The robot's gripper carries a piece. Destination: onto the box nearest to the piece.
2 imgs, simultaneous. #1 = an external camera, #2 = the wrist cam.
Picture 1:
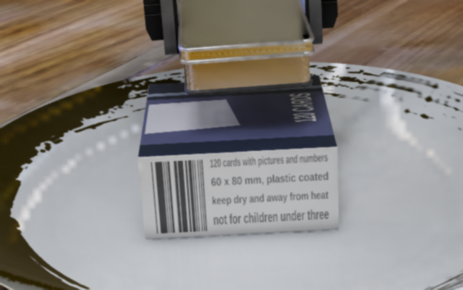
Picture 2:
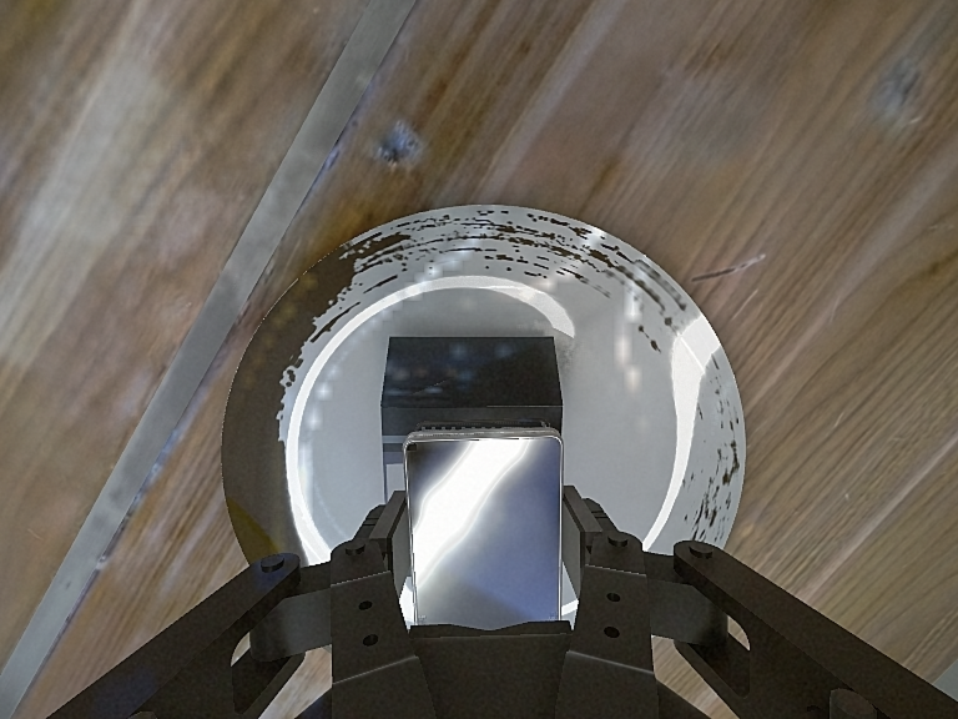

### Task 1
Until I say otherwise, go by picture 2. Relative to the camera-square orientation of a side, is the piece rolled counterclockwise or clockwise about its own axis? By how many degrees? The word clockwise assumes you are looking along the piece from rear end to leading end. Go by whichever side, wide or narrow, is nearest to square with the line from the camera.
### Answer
Clockwise, 1 degree
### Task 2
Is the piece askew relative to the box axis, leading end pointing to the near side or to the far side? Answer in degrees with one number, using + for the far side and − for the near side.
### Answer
-1
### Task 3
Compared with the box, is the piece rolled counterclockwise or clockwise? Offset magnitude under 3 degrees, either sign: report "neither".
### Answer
neither
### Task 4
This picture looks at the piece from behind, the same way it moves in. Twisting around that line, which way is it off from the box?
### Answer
Counterclockwise.
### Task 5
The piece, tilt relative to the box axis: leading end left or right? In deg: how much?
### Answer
Right, 1 degree
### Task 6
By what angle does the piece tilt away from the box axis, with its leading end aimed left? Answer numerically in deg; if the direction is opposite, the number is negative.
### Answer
-1
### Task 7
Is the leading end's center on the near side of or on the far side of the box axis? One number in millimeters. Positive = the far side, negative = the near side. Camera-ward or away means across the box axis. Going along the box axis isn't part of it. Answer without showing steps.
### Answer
-5.1
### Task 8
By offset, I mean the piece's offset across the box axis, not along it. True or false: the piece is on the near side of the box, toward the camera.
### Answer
True
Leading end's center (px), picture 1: (244,60)
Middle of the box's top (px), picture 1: (235,112)
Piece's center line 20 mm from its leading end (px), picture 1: (241,14)
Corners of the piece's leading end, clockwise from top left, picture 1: (183,37), (295,29), (314,87), (185,97)
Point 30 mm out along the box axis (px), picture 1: (232,44)
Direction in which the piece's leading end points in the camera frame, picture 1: [0.06, 0.91, 0.41]
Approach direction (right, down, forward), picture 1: [0.05, 0.92, 0.39]
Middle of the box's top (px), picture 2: (472,493)
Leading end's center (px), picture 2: (484,508)
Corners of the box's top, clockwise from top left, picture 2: (379,403), (564,402), (556,576), (387,578)
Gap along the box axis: 20.9 mm
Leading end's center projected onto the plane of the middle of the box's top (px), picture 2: (482,482)
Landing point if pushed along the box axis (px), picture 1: (246,107)
